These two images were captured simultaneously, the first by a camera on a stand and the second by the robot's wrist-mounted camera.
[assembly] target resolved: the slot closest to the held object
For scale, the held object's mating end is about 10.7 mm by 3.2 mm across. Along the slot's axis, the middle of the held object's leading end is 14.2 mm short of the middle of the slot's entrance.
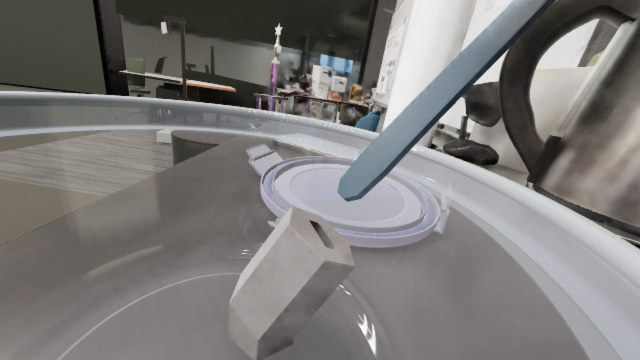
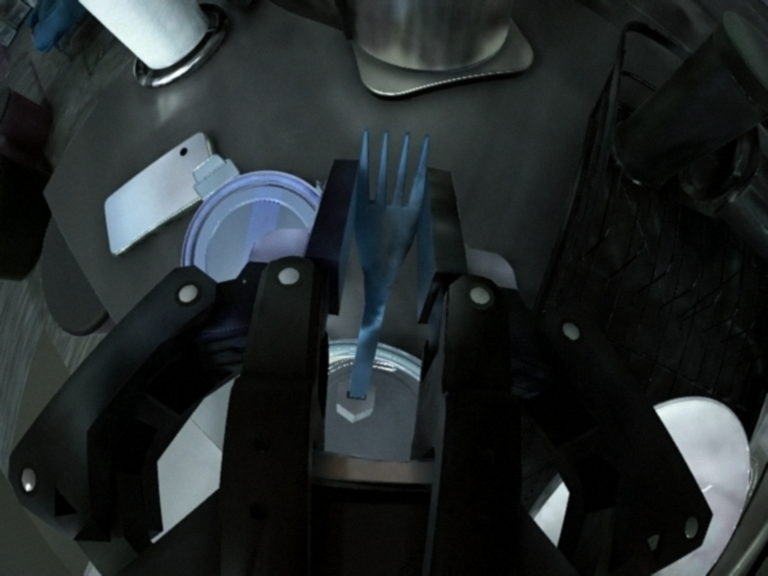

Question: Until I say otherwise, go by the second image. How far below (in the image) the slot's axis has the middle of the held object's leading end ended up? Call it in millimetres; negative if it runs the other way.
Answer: +3.8
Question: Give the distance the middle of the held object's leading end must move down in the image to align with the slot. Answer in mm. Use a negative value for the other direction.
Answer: -3.8
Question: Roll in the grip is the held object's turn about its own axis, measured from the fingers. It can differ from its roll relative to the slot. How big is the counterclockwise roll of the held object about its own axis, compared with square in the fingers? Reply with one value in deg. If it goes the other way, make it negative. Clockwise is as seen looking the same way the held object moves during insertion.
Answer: +2
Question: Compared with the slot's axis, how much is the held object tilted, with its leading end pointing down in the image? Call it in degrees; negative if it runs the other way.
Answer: +10
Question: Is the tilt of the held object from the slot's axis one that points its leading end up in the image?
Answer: No
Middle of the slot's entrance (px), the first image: (322, 234)
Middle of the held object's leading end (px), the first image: (342, 197)
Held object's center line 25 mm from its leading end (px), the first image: (402, 135)
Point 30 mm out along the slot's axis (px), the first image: (382, 159)
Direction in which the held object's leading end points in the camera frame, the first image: [-0.69, 0.72, 0.09]
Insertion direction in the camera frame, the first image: [-0.59, 0.78, 0.21]
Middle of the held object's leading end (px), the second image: (357, 396)
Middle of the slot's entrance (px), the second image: (356, 395)
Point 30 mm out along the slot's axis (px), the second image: (359, 384)
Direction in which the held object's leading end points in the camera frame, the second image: [-0.12, 0.63, 0.77]
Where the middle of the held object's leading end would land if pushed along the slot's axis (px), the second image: (356, 400)
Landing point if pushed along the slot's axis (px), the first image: (314, 232)
